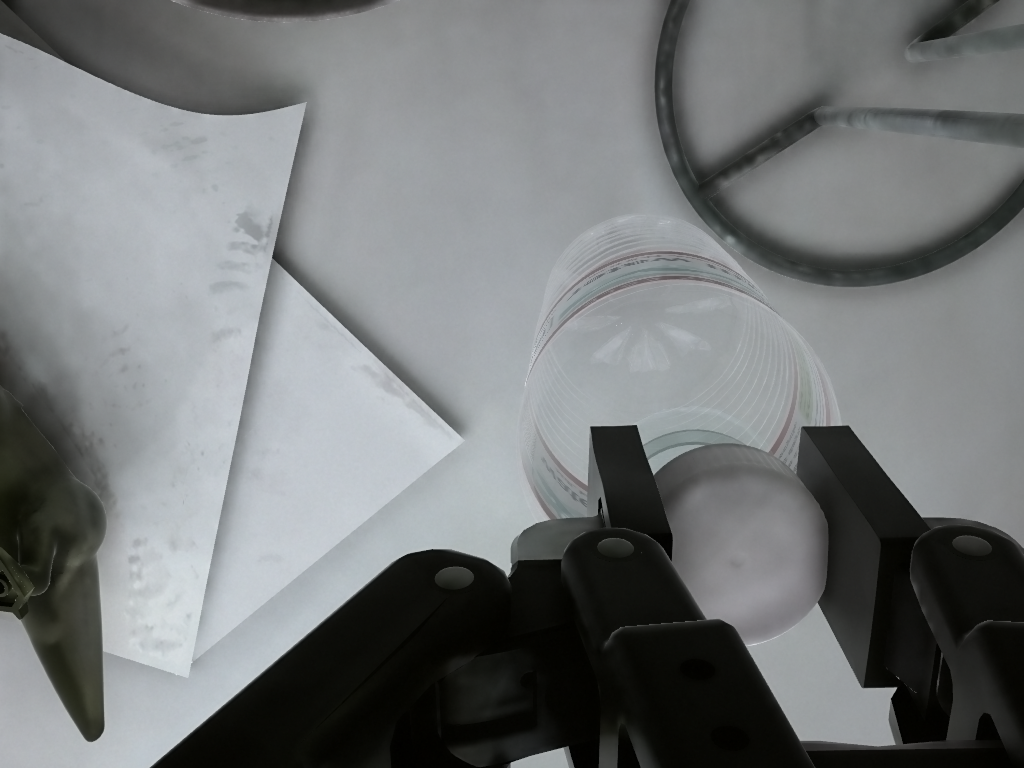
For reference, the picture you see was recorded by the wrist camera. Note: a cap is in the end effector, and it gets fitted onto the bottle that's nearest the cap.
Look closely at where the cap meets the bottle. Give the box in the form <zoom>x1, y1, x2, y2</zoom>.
<zoom>570, 270, 950, 650</zoom>
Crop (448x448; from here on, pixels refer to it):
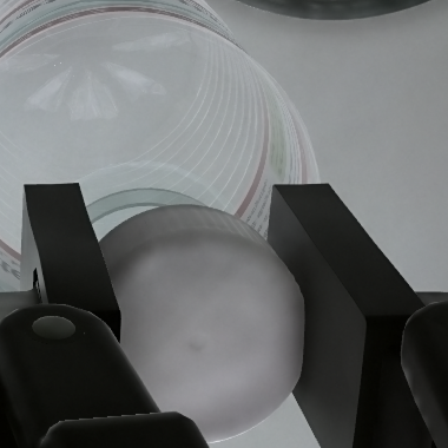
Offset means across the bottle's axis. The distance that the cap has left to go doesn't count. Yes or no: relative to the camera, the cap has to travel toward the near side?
No
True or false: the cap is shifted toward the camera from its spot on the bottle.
True
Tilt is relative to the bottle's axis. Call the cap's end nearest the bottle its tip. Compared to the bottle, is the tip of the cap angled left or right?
Left.
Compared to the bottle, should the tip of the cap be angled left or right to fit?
Right.
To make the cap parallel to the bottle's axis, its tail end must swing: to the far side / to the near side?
Far side
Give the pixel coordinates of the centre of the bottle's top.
x=145, y=289
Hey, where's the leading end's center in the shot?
x=179, y=310
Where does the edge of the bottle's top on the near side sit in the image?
x=118, y=193
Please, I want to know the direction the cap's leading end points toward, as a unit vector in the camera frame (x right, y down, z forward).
[-0.01, -0.20, 0.98]
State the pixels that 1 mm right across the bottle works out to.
7.4
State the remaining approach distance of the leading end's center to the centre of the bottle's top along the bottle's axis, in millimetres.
15 mm
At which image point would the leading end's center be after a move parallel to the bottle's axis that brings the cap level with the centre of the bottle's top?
x=166, y=268
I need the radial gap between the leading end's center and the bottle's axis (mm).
4 mm
